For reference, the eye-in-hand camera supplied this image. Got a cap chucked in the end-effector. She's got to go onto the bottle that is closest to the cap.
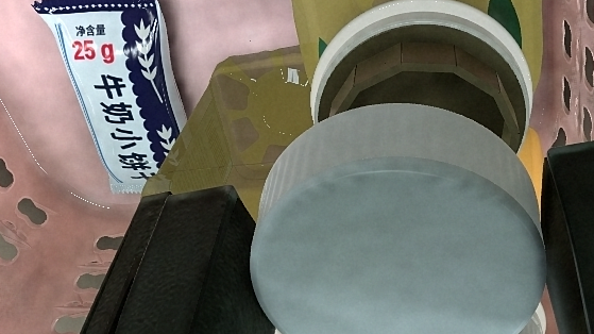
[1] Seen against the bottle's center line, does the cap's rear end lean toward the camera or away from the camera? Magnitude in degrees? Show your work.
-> Leading end at (397, 224)
10 mm back along its center line: (396, 272)
If it were straight, that would be at (396, 271)
The difference has a component of 1.0 px away from the camera
At about 5.72 px/mm, that's 1.0 / 5.72 = 0.2 mm
Its rear end leans asin(0.2 / 10) = 1° that way, so its leading end points toward the camera
=> Away, 1°

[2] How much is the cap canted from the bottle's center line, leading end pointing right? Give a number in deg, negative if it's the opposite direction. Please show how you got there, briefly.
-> Leading end at (397, 224)
10 mm back along its center line: (396, 272)
If it were straight, that would be at (396, 271)
The difference has a component of 0.3 px right
At about 7.7 px/mm, that's 0.3 / 7.7 = 0.0 mm
Its rear end leans asin(0.0 / 10) = 0° that way
=> 0

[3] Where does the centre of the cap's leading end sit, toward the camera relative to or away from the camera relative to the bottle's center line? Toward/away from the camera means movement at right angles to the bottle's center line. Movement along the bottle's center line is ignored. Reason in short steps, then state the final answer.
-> Leading end at (397, 224), bottle at (421, 151)
Gap along the axis ≈ 23.3 mm
Pushed straight on, it lands at (399, 139)
Its miss has a component of 12.0 px toward the camera
Scale that way ≈ 5.02 px/mm
Offset = 12.0 / 5.02 = 2.4 mm
=> Toward

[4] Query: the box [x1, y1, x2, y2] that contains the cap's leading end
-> [261, 101, 536, 318]

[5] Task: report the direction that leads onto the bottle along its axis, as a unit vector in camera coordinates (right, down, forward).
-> [0.06, -0.61, 0.79]

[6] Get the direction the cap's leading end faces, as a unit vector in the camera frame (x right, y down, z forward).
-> [0.06, -0.62, 0.78]

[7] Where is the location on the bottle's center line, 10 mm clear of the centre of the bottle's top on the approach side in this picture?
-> (422, 184)

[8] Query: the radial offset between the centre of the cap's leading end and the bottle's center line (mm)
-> 4.5 mm

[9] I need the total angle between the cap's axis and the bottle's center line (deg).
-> 1°
